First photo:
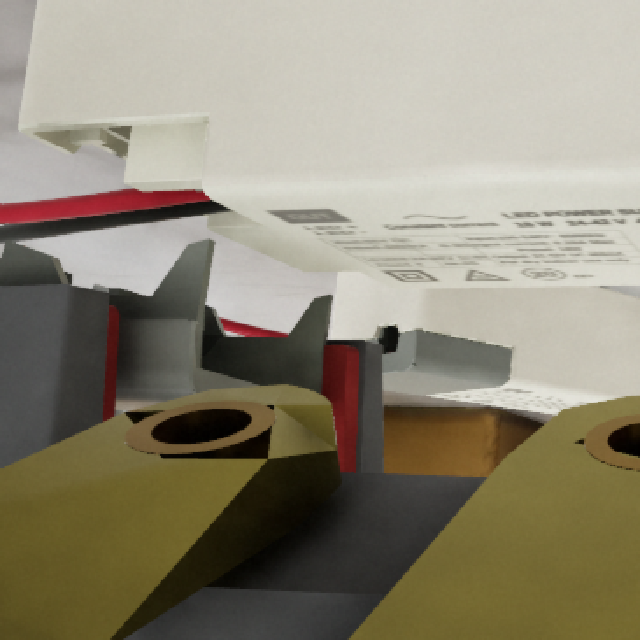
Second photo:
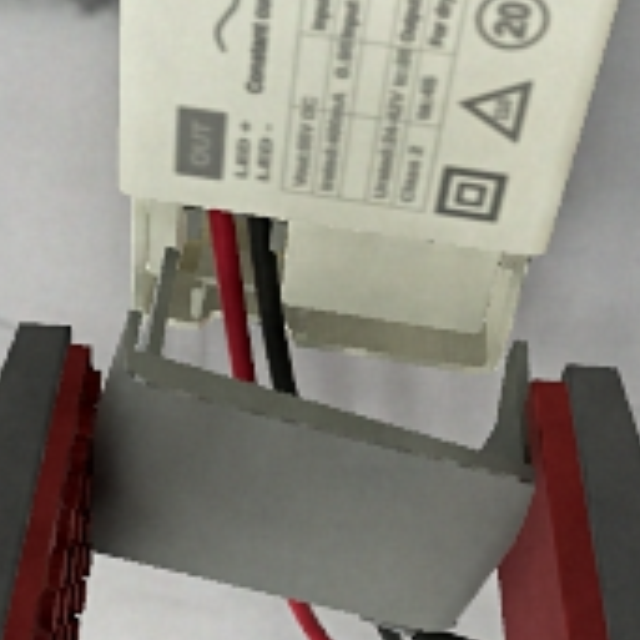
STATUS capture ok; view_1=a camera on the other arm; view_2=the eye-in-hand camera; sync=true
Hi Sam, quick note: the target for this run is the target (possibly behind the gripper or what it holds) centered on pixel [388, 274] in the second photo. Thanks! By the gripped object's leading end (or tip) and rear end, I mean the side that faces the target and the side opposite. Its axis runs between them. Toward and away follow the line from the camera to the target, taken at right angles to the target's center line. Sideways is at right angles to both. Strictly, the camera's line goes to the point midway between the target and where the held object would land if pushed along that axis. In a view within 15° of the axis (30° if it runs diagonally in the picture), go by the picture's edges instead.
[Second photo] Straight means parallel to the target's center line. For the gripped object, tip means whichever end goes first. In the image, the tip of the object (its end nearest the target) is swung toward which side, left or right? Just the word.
left
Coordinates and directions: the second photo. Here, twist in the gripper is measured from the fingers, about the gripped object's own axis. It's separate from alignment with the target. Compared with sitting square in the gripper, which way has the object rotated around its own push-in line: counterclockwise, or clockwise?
It has rotated clockwise, by 13 degrees.
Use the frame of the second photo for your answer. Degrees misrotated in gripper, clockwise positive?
+13°
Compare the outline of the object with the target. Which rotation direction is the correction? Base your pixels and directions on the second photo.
Counterclockwise
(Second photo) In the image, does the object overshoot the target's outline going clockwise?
Yes.
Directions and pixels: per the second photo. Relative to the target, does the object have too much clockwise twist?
Yes.
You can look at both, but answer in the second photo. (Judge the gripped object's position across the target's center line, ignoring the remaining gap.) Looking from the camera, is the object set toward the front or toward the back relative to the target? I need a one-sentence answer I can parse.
It is set toward the back.
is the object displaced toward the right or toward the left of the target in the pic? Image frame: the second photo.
toward the left
